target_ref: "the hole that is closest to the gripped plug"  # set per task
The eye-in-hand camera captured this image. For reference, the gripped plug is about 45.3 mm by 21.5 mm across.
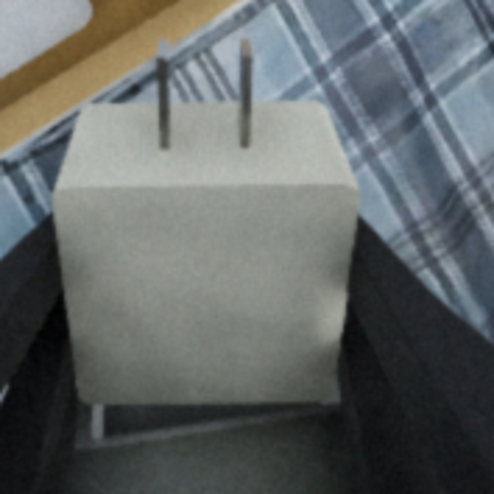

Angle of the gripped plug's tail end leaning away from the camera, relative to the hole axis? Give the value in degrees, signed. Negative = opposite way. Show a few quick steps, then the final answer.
If it were straight, the gripped plug would be seen about 36° from end-on
It's seen about 35° from end-on
Its tail end leans 36 - 35 = 1° toward the camera, so its leading end points away from the camera
=> -1
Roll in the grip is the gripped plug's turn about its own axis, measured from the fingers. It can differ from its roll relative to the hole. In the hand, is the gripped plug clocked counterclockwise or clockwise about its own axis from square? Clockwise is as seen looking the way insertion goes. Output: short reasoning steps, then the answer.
Across its leading end, its midline runs from (91, 346) to (318, 344)
Square in the fingers, that would run from (93, 341) to (319, 349)
So it's rolled about 3° counterclockwise
=> counterclockwise
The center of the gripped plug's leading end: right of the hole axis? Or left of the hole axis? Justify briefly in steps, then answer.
Leading end at (205, 345), hole at (215, 354)
Gap along the axis ≈ 3.0 mm
Pushed straight in, it lands at (205, 356)
Its miss has a component of 10.4 px left
Scale that way ≈ 5.06 px/mm
Offset = 10.4 / 5.06 = 2.1 mm
=> left
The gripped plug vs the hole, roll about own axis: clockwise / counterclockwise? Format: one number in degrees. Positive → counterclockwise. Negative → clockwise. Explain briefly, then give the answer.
Across its leading end, its midline runs from (91, 346) to (318, 344)
Matched to the hole, that would run from (90, 361) to (314, 330)
So it's rolled about 7° clockwise
=> -7
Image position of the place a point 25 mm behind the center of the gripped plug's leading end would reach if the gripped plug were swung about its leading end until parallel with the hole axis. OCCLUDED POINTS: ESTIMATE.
(204, 245)
